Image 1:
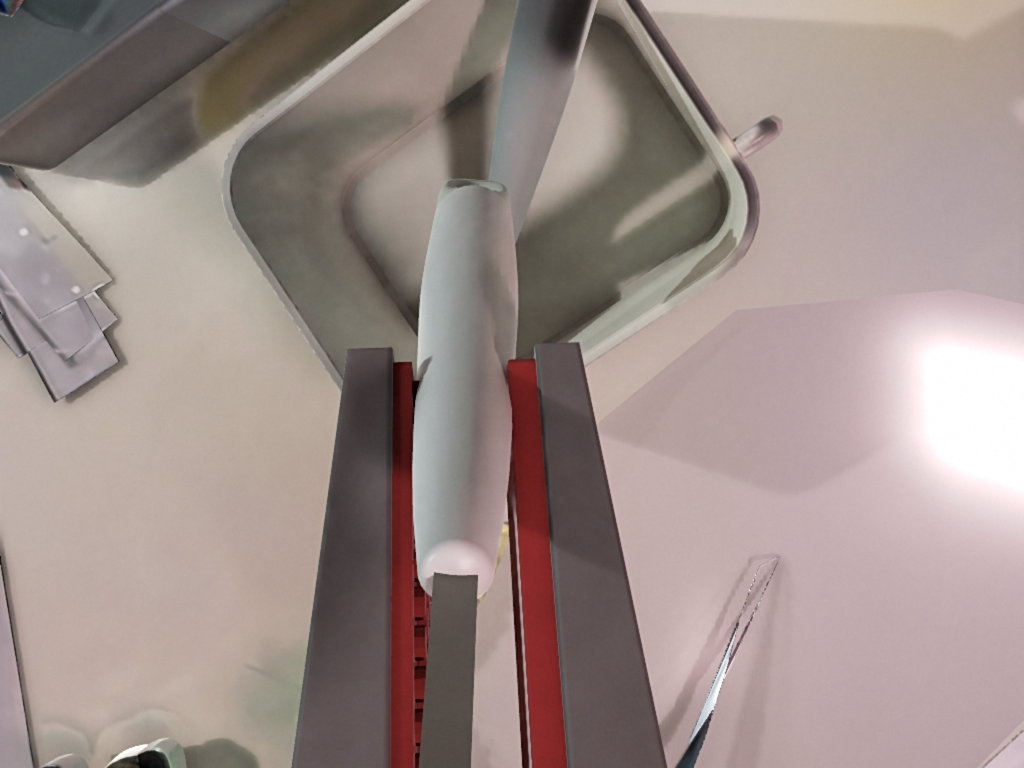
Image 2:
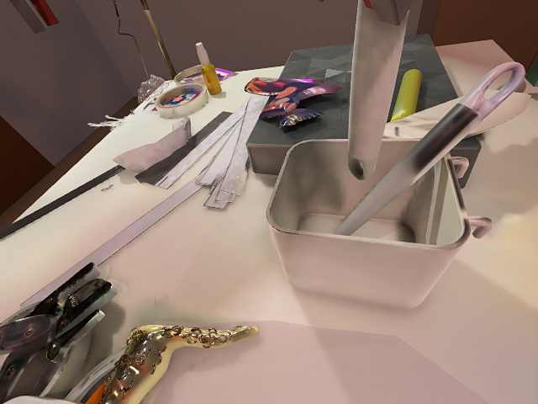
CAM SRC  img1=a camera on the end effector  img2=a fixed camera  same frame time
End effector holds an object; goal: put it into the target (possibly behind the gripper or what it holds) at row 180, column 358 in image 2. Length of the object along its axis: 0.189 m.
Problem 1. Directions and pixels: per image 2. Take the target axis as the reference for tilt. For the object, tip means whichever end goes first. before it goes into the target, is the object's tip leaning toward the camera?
no
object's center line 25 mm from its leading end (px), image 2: (363, 146)
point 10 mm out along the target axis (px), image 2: (359, 166)
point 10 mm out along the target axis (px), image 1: (468, 198)
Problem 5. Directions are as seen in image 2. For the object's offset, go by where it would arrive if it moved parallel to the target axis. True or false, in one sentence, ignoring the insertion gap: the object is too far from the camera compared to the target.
True, it is too far from the camera.
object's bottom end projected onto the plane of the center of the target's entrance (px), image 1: (477, 193)
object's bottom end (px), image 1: (474, 193)
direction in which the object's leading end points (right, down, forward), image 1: [-0.02, -0.38, 0.93]
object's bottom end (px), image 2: (359, 175)
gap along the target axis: 3.0 mm
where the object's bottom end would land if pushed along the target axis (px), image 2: (359, 179)
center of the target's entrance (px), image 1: (479, 199)
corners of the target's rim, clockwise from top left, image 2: (293, 141), (441, 140), (471, 249), (264, 226)
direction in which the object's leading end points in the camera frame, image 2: [0.25, 0.42, 0.87]
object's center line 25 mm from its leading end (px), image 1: (472, 225)
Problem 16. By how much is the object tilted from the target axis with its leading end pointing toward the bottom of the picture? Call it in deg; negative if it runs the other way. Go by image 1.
-13.6
